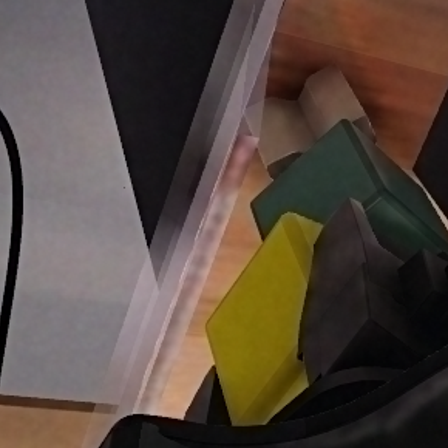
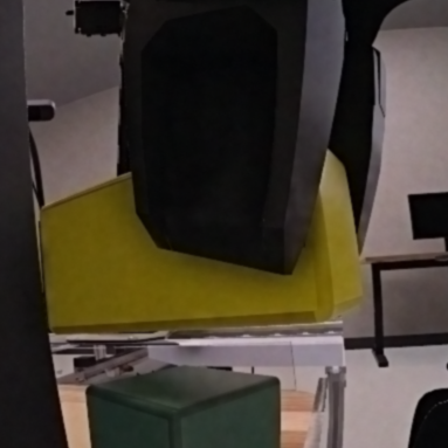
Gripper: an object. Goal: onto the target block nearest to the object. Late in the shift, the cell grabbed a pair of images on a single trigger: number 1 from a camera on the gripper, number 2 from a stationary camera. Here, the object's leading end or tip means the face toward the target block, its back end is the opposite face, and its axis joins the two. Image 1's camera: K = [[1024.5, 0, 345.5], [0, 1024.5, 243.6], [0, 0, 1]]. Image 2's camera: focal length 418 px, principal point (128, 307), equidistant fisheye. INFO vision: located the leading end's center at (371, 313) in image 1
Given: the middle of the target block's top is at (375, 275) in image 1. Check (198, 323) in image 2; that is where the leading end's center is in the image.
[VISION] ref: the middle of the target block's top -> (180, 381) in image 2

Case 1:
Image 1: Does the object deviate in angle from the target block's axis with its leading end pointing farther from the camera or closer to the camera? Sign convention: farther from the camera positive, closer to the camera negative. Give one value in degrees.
-1
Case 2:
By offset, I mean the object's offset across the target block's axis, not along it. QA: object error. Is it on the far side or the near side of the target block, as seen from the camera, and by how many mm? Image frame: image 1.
Near side, 2.0 mm
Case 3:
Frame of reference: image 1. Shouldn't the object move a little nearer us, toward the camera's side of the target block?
No
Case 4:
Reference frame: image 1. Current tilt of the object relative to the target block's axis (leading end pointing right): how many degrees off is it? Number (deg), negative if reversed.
-1
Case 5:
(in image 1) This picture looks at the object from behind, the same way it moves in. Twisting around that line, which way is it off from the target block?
Counterclockwise.
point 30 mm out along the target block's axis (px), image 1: (424, 377)
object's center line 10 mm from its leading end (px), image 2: (193, 272)
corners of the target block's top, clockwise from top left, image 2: (81, 385), (185, 363), (283, 374), (172, 411)
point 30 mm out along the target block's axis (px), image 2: (169, 231)
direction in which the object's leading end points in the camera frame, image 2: [0.10, 0.99, 0.01]
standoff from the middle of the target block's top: 11.5 mm
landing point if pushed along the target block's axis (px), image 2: (202, 380)
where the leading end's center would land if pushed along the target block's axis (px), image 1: (355, 277)
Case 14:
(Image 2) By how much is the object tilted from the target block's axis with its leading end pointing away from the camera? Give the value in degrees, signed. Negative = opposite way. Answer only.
-1
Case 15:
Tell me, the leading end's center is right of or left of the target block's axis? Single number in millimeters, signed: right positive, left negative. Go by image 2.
4.3
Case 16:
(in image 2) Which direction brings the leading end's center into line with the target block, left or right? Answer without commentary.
left
